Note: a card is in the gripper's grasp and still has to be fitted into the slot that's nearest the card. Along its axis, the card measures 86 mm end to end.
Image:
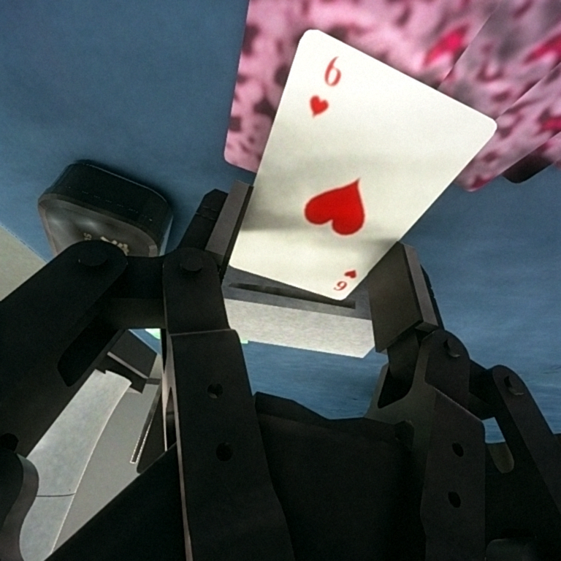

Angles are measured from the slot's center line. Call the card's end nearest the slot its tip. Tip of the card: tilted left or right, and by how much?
Left by 15°

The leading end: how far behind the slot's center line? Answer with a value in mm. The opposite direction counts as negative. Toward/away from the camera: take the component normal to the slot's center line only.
+0.7

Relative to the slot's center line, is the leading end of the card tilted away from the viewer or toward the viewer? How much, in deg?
Toward, 10°

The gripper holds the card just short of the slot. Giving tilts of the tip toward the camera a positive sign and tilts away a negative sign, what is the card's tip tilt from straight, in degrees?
+10°

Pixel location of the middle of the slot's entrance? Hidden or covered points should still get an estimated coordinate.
[292, 293]

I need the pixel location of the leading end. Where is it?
[286, 283]

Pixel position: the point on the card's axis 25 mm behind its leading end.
[309, 246]

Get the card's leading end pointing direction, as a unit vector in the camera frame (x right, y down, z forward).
[-0.34, 0.60, 0.73]

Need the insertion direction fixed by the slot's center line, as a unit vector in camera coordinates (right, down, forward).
[-0.07, 0.53, 0.85]

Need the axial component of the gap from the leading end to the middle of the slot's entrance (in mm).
6.5 mm

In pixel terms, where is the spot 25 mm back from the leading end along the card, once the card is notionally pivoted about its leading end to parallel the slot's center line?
[292, 250]

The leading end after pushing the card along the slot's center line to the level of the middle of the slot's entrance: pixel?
[285, 290]
